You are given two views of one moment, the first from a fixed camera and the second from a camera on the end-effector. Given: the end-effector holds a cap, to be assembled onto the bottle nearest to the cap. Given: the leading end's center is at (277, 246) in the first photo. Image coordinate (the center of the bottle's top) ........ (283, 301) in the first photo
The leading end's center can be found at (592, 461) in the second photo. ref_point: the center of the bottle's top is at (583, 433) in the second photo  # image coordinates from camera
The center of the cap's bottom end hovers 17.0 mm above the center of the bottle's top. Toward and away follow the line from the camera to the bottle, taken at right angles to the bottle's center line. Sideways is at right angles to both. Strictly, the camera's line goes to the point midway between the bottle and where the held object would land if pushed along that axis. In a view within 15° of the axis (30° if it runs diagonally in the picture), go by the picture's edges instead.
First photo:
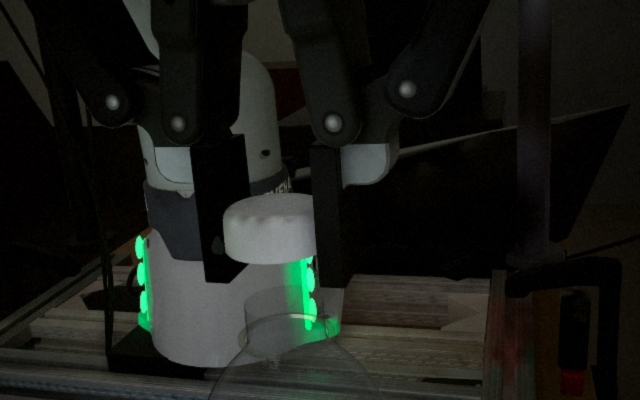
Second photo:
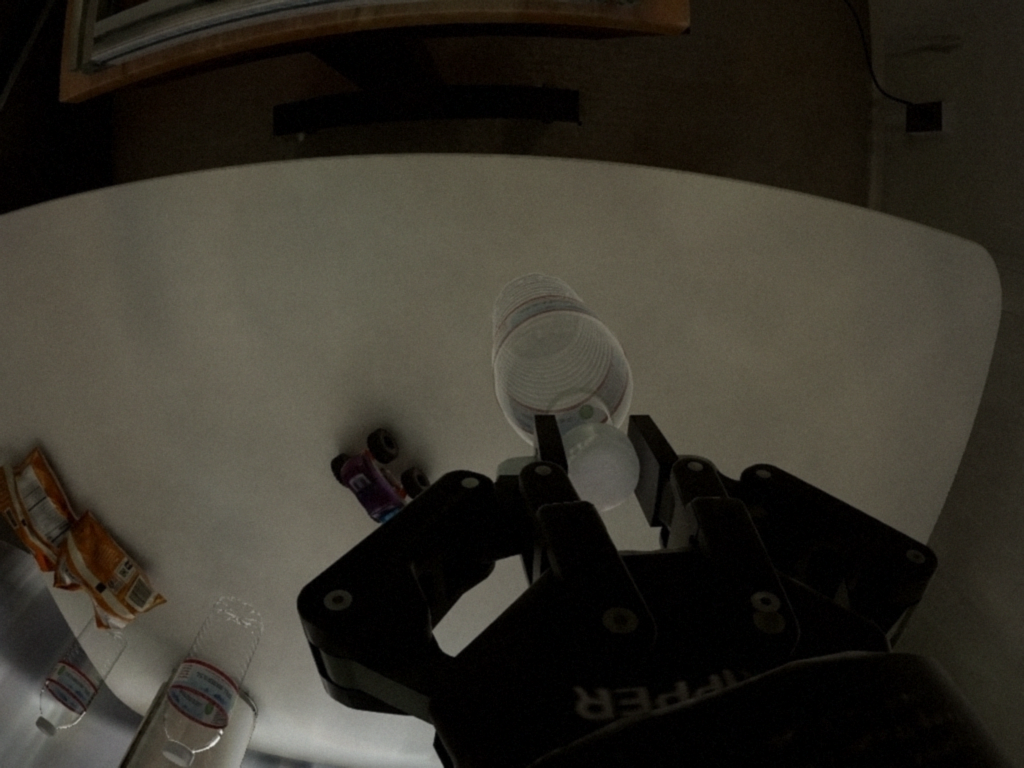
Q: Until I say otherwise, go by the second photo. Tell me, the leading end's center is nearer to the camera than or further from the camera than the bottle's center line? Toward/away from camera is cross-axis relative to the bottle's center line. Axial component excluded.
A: further

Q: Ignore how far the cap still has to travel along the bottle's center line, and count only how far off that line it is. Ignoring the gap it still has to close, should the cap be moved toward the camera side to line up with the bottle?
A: Yes

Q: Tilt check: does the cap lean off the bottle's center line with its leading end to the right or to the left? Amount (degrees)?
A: right, 0.2°

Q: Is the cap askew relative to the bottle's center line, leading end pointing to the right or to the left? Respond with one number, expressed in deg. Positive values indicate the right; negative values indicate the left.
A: 0.2

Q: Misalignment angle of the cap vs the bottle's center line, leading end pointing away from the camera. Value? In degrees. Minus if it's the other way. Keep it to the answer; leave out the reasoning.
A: 0.7
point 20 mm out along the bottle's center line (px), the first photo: (277, 233)
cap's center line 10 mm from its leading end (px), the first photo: (274, 210)
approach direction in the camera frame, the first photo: [0.07, 0.96, 0.27]
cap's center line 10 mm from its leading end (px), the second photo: (597, 476)
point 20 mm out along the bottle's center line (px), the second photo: (593, 460)
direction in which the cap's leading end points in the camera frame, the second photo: [-0.02, -0.34, 0.94]
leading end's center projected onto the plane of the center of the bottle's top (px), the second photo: (584, 438)
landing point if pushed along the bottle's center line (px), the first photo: (283, 303)

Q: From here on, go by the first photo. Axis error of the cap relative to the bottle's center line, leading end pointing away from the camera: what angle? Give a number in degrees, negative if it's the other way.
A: -0.7
